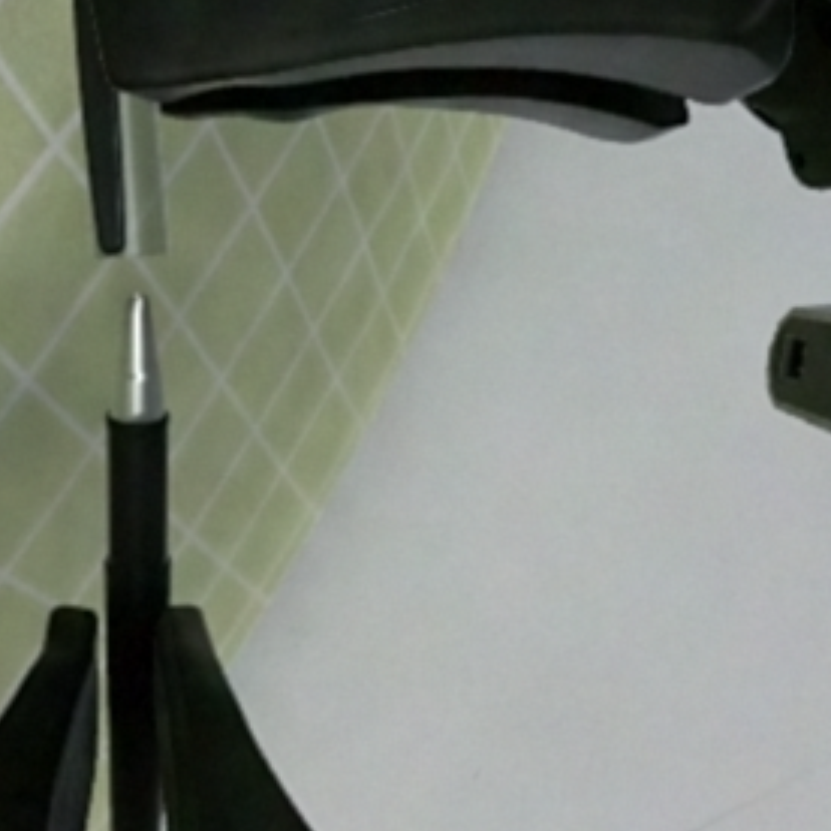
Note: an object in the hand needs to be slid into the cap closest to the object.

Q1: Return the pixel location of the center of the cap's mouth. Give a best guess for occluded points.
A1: (132, 256)
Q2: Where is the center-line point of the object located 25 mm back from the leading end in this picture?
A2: (137, 482)
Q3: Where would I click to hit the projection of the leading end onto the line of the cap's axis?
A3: (135, 295)
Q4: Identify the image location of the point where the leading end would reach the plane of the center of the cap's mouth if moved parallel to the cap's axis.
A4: (133, 256)
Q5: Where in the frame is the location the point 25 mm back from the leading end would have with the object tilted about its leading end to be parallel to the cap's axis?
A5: (150, 491)
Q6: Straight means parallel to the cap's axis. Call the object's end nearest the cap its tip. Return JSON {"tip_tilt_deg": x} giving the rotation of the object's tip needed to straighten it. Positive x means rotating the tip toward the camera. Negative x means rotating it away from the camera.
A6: {"tip_tilt_deg": -9}
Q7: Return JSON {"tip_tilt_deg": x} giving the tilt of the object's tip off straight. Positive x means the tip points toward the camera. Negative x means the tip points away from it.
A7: {"tip_tilt_deg": 9}
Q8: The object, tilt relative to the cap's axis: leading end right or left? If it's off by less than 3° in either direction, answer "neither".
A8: Right
